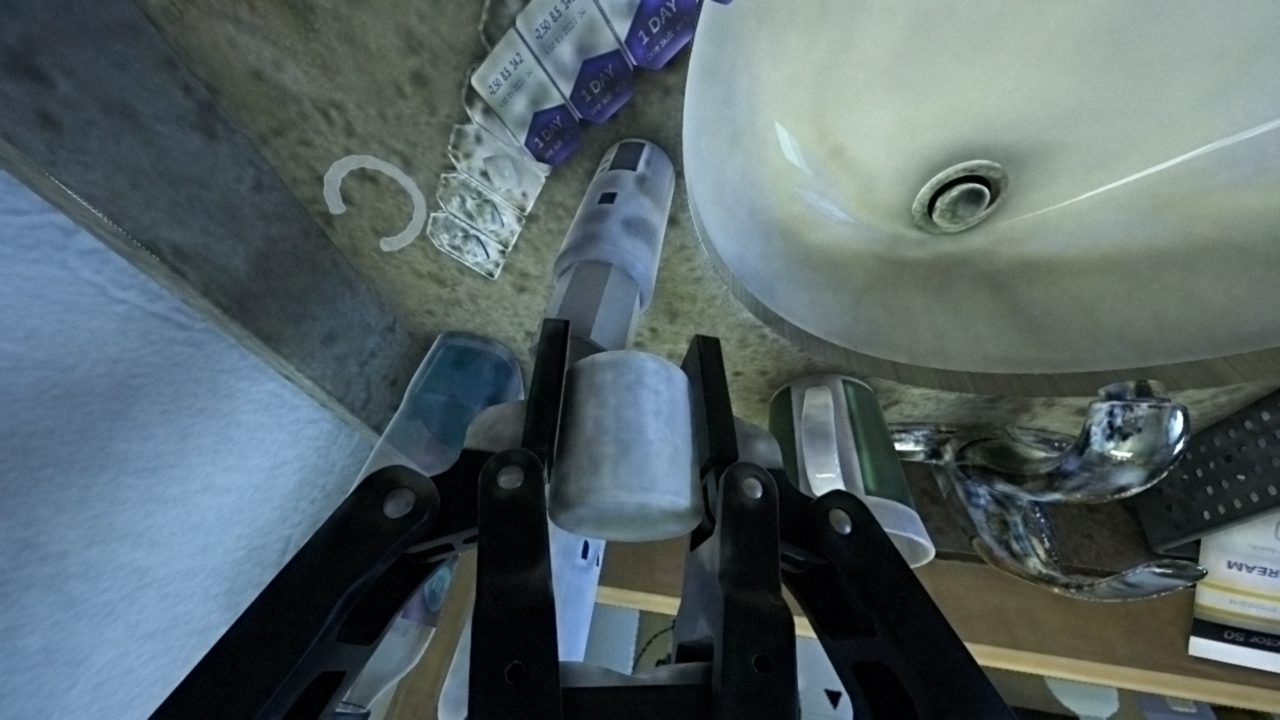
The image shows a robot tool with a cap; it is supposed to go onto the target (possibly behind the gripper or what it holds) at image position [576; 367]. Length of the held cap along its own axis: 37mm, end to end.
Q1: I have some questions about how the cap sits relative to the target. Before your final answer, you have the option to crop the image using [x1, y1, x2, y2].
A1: [410, 220, 810, 620]
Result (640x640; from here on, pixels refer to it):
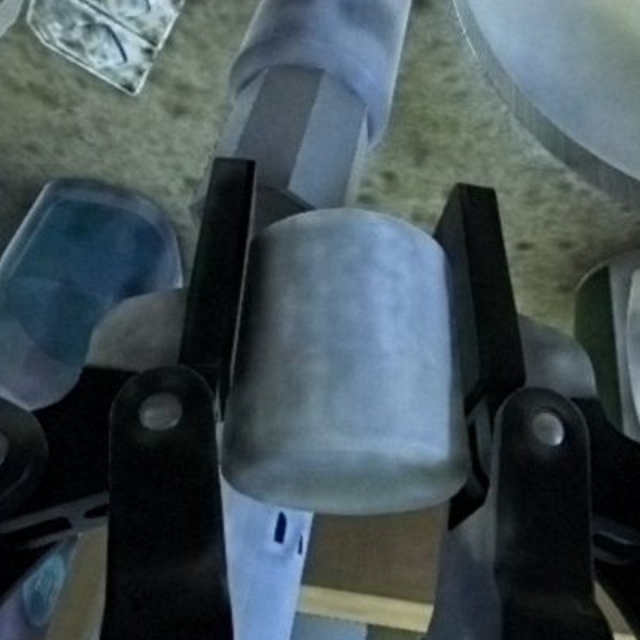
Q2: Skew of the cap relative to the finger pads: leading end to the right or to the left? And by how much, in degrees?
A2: right, 1°
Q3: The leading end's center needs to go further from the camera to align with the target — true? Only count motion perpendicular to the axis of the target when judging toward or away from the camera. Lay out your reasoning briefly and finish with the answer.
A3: Leading end at (346, 265), target at (266, 235)
Gap along the axis ≈ 7.7 mm
Pushed straight on, it lands at (354, 230)
Its miss has a component of 27.3 px nearer to the camera
Scale that way ≈ 3.22 px/mm
Offset = 27.3 / 3.22 = 8.5 mm
Answer: yes
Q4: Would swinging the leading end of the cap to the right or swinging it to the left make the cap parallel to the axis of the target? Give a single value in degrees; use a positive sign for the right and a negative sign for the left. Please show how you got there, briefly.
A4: Leading end at (346, 265)
30 mm back along its center line: (341, 440)
If it were straight, that would be at (310, 436)
The difference has a component of 31.6 px to the right
At about 6.95 px/mm, that's 31.6 / 6.95 = 4.5 mm
Its back end leans asin(4.5 / 30) = 9° that way, so its leading end points to the left
Answer: 9
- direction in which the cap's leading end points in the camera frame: [0.00, -0.79, 0.61]
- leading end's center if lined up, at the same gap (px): (255, 269)
